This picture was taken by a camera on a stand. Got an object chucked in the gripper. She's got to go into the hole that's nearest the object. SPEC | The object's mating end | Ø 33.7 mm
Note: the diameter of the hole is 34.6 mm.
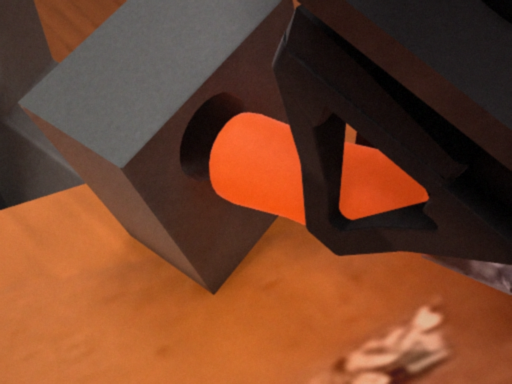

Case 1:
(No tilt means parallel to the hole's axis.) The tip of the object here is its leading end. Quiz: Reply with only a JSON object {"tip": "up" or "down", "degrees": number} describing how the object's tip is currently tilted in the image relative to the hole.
{"tip": "down", "degrees": 8}
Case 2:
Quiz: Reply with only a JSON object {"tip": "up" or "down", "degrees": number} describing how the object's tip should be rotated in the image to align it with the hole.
{"tip": "up", "degrees": 8}
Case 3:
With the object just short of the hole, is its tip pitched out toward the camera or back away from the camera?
Back away from the camera
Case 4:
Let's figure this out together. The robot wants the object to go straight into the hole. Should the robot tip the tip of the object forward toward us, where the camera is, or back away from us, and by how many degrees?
Forward toward us, 3 degrees.
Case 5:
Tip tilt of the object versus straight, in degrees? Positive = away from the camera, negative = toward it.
+3°
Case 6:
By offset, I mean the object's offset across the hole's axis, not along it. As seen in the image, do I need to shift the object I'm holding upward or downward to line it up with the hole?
upward
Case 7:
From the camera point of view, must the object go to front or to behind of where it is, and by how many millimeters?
To front, 10 mm
